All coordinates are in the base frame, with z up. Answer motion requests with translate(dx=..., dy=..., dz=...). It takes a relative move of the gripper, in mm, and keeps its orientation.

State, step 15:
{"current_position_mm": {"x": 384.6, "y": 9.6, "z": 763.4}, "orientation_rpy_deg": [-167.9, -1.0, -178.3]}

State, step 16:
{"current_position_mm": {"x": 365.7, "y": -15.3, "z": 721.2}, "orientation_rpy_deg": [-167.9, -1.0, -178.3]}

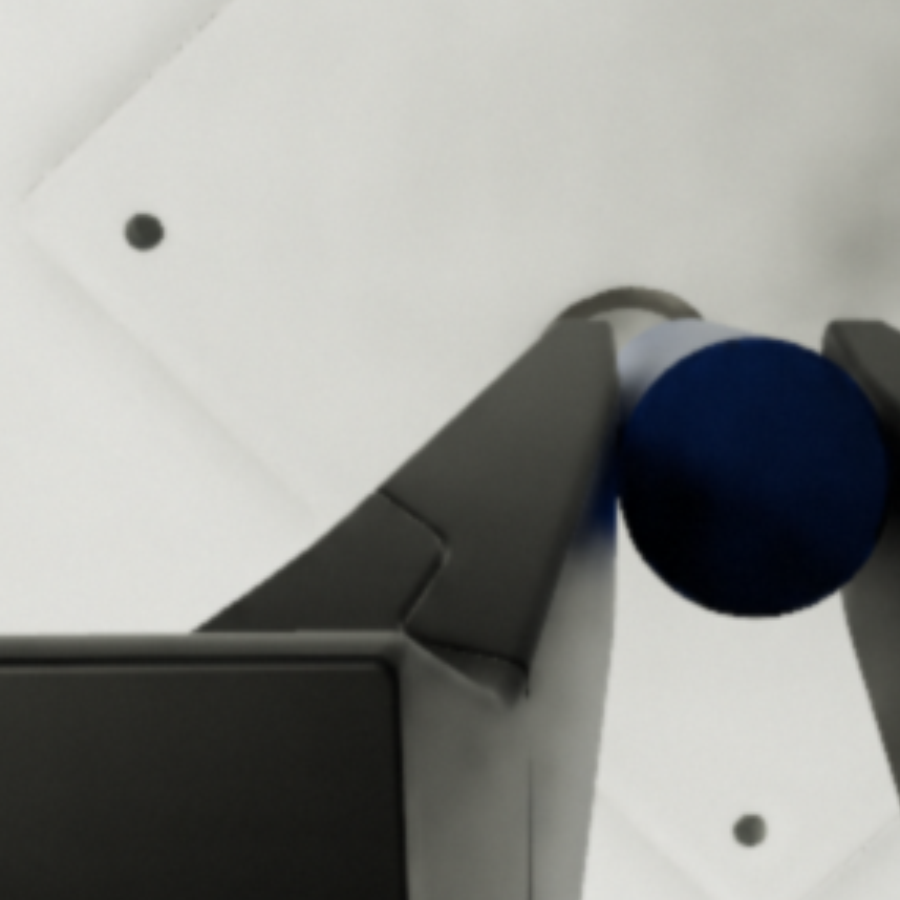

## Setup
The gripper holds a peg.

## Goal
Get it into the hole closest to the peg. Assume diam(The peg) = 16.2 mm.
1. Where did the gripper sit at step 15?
{"x": 384.6, "y": 9.6, "z": 763.4}

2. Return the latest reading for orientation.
[-167.9, -1.0, -178.3]

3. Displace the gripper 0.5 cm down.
translate(dx=0.0, dy=0.0, dz=-5.0)
